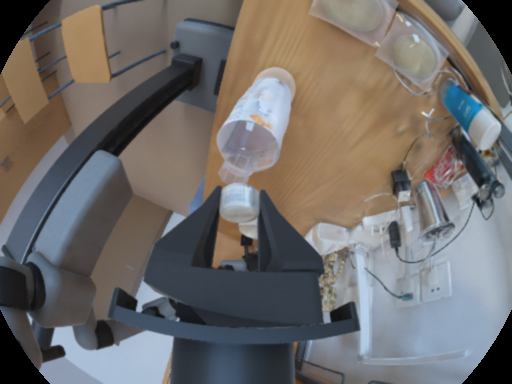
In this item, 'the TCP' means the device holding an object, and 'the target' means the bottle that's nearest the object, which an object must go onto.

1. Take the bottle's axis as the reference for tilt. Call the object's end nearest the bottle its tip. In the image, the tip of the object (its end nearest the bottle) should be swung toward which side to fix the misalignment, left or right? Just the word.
right
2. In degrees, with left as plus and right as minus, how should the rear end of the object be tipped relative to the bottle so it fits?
+14.6°
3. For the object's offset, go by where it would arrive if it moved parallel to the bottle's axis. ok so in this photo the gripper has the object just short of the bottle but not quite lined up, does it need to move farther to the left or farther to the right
farther to the left
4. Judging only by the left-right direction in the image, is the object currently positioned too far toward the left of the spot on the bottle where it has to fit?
No
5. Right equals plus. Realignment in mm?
-10 mm
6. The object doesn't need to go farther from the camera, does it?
No, it doesn't.
